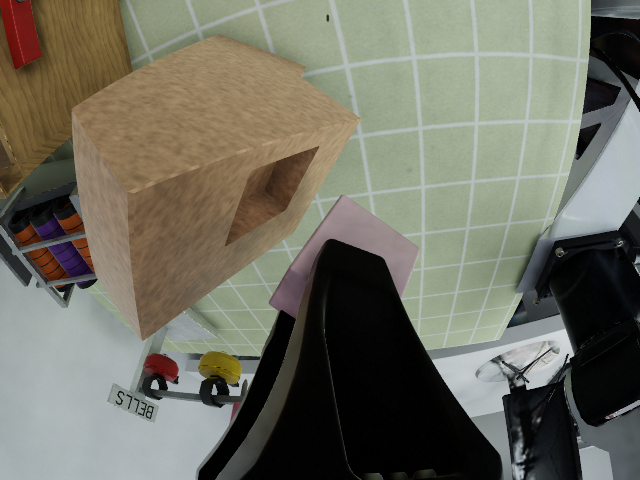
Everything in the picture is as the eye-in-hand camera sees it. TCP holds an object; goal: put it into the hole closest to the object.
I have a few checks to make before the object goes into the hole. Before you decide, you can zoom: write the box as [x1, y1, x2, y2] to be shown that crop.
[150, 80, 450, 380]
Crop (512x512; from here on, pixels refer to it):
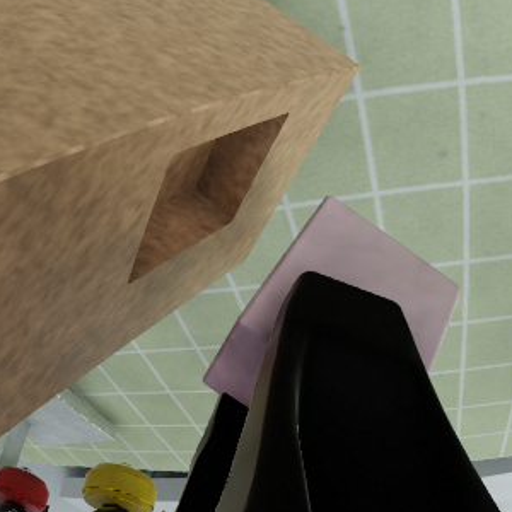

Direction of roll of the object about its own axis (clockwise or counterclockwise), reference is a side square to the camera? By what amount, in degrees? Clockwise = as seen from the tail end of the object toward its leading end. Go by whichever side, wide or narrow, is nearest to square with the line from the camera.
Clockwise, 32 deg

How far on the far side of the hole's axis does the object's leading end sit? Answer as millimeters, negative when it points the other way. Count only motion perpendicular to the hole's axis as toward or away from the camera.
-6

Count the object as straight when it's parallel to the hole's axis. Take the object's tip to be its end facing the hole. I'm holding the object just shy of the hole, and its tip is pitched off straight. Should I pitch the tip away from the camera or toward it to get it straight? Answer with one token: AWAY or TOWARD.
AWAY

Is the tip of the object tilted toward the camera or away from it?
toward

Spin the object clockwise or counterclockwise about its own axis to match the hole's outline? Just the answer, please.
Clockwise

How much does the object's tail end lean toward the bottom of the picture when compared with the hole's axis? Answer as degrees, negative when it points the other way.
-8

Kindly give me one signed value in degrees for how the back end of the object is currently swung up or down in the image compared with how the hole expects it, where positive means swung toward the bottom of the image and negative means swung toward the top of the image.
-8°
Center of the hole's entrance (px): [208, 195]
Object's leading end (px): [261, 291]
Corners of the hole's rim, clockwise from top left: [172, 154], [290, 111], [231, 222], [126, 285]
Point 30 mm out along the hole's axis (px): [307, 284]
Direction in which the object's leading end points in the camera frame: [-0.82, -0.57, 0.00]

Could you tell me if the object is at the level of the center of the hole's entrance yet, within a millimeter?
No
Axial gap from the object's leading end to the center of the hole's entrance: 25 mm
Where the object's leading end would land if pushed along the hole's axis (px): [178, 215]
